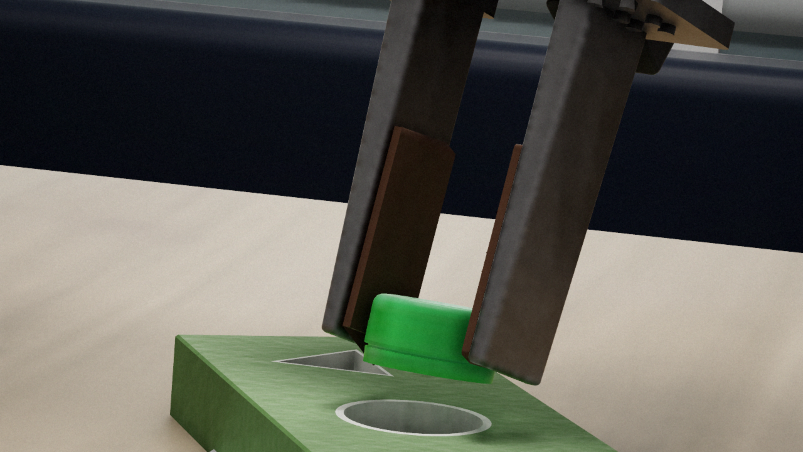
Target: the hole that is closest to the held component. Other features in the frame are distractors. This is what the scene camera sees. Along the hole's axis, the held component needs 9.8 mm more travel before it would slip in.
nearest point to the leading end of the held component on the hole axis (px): [416, 374]

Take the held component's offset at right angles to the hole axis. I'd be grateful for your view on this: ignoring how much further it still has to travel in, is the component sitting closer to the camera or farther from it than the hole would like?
farther

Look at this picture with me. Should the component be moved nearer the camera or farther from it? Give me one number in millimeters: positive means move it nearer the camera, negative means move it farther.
+3.2 mm
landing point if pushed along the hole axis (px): [424, 415]
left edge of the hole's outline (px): [343, 411]

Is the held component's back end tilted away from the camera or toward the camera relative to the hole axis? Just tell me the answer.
away

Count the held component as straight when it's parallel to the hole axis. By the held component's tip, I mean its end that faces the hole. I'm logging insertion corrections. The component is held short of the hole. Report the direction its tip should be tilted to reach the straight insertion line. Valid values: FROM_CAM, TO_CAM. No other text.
FROM_CAM
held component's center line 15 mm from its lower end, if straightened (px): [433, 305]
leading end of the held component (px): [427, 372]
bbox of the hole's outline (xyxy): [343, 401, 483, 434]
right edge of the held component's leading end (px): [492, 383]

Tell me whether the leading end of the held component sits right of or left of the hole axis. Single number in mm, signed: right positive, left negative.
+2.3
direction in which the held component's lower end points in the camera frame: [-0.17, 0.98, 0.00]
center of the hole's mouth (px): [413, 417]
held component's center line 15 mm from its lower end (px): [439, 305]

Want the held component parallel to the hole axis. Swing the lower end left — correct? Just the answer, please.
no

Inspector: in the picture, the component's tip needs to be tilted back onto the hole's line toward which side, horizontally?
Right
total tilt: 11°
